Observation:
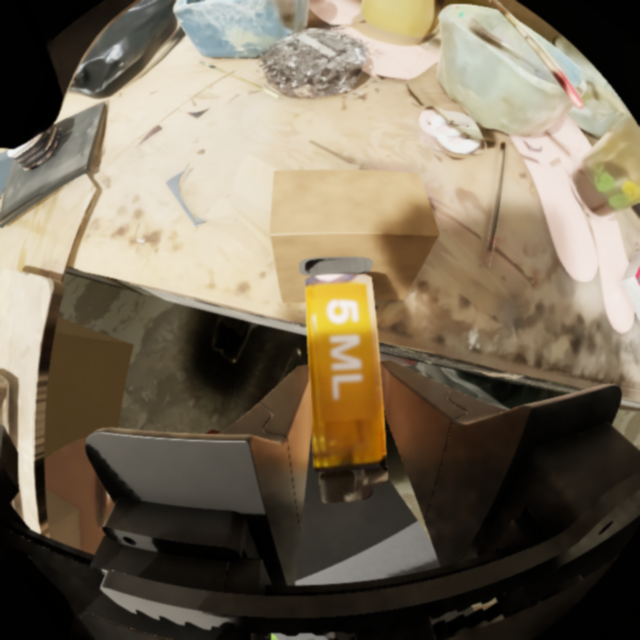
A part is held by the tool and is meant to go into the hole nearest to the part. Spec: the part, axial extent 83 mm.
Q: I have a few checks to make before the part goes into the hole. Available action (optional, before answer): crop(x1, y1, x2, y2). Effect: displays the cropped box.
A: crop(150, 190, 520, 560)
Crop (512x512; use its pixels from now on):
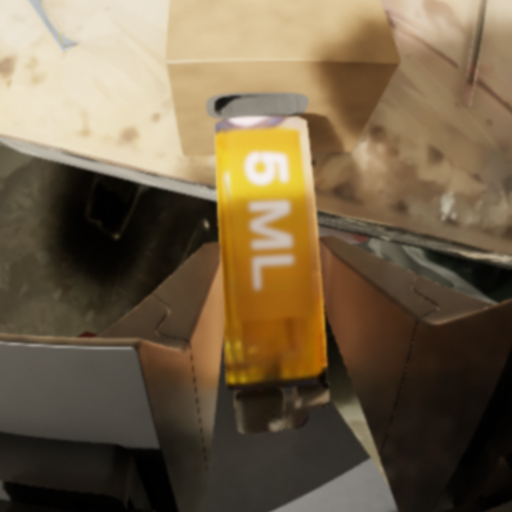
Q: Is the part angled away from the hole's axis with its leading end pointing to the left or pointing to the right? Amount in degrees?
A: 0°
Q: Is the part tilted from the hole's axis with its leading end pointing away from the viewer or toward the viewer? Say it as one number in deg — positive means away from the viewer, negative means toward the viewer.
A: -8
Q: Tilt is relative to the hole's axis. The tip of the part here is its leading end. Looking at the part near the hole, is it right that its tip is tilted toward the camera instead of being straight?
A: Yes
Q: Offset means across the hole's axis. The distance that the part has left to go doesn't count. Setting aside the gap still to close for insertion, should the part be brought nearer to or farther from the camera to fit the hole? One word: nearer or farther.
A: farther
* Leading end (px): (260, 123)
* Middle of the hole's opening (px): (257, 106)
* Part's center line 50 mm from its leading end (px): (272, 304)
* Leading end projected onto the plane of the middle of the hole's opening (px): (257, 85)
